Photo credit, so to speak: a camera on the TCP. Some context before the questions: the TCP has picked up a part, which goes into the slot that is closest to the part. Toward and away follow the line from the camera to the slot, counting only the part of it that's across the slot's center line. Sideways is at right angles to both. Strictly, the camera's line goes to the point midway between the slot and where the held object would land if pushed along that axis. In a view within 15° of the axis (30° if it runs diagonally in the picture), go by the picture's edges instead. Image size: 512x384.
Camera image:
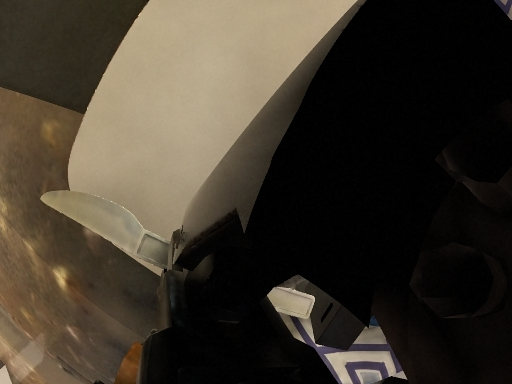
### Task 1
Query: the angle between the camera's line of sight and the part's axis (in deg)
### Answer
69.4 degrees
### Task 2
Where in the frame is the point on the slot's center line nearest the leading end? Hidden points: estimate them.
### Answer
(305, 306)
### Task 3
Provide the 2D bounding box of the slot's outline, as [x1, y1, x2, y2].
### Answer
[320, 302, 333, 323]
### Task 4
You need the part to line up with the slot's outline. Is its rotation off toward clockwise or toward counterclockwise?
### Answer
It's off toward counterclockwise.
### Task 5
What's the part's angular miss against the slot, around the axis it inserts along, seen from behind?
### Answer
28.3 degrees counterclockwise
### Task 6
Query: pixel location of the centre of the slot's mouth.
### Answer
(326, 312)
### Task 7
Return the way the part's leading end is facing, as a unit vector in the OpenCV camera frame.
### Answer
[0.93, 0.36, 0.00]
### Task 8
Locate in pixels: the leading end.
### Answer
(311, 308)
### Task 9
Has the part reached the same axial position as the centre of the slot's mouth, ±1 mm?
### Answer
no
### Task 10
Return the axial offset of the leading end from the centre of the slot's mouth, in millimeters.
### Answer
10.9 mm
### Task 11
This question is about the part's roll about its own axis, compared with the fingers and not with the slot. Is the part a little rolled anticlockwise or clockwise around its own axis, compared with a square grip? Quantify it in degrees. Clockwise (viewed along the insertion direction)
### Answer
anticlockwise, 24.4 degrees
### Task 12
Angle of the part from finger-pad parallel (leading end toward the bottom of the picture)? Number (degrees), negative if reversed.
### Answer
-0.6
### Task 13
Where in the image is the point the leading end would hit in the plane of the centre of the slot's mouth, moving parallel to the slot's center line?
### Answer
(333, 314)
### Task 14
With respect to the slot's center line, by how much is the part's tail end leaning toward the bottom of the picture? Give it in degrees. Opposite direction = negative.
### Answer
0.5
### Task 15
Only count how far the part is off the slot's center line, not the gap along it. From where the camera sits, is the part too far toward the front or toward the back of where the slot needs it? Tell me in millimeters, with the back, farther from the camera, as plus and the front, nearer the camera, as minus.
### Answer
-7.2 mm
